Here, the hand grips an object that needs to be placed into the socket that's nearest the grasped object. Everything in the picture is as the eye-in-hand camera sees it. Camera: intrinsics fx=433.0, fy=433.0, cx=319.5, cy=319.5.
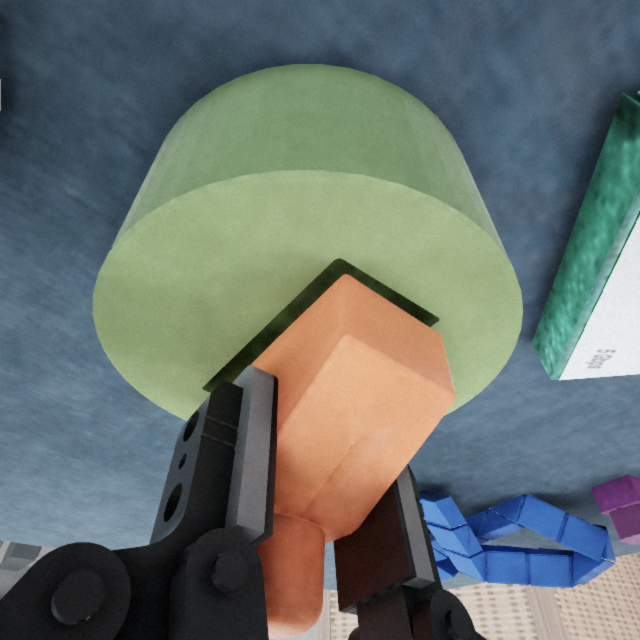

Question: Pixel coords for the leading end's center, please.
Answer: (315,370)
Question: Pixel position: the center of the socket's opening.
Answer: (309,357)
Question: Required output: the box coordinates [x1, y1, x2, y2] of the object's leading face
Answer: [210, 271, 444, 435]
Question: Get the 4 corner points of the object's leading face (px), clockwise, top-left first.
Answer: (210,401), (344,271), (444,333), (296,435)
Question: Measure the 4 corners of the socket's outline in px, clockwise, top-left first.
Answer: (200,389), (337,255), (441,319), (291,421)
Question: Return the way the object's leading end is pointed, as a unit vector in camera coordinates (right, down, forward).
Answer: [0.03, -0.72, 0.70]
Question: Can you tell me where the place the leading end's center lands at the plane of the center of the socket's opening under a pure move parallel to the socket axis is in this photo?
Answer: (315,358)
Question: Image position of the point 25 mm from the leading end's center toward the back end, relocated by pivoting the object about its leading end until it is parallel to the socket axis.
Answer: (314,459)
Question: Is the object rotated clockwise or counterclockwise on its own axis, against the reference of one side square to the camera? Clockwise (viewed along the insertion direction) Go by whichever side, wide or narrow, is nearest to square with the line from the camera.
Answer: Clockwise
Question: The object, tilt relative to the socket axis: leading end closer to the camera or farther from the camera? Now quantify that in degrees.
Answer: 3° farther
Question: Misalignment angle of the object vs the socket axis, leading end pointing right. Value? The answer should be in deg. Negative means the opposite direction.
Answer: 2
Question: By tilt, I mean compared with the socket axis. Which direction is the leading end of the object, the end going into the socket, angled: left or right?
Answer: right
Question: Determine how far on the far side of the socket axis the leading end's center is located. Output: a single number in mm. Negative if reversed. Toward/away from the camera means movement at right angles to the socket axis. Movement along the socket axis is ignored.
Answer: 0.5
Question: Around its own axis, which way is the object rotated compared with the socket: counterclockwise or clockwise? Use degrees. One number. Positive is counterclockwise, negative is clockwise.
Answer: 1
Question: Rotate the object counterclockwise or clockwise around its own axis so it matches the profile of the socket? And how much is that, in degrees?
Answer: 1° clockwise
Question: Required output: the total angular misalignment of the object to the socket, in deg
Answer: 3
